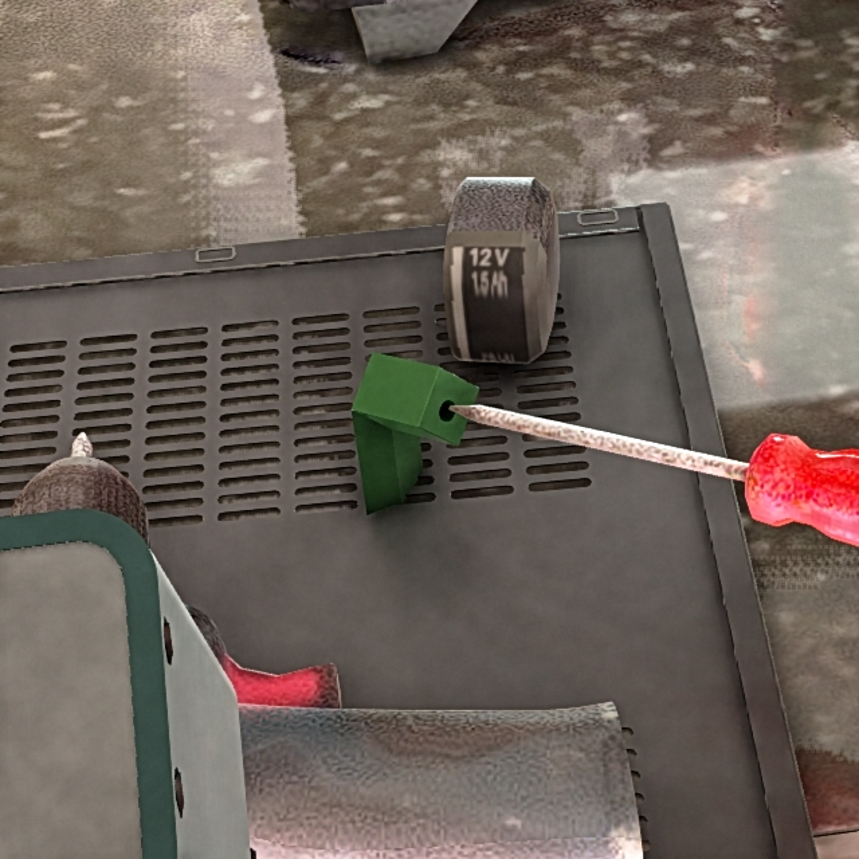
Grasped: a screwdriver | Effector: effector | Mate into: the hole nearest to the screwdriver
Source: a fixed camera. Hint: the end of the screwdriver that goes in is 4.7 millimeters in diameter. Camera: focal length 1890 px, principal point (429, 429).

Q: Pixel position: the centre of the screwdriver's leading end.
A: (449, 407)

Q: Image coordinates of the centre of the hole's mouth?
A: (447, 411)

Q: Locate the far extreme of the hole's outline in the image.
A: (455, 413)

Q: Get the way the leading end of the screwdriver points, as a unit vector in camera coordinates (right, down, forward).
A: [-0.89, -0.20, 0.42]

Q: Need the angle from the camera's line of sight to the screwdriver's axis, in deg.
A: 66°

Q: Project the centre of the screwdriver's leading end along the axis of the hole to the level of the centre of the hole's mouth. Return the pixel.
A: (444, 406)

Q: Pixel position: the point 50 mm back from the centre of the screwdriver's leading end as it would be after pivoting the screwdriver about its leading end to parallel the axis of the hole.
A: (584, 440)

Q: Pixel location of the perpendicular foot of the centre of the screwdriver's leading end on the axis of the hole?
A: (452, 412)

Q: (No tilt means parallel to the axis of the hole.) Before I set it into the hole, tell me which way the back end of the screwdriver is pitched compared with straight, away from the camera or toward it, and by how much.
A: Away from the camera by 19°

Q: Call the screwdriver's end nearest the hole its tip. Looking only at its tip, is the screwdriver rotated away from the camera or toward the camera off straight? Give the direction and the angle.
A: Toward the camera, 19°

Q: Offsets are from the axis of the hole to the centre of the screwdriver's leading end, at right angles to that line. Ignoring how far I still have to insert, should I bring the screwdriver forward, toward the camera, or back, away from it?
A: I should bring it back.
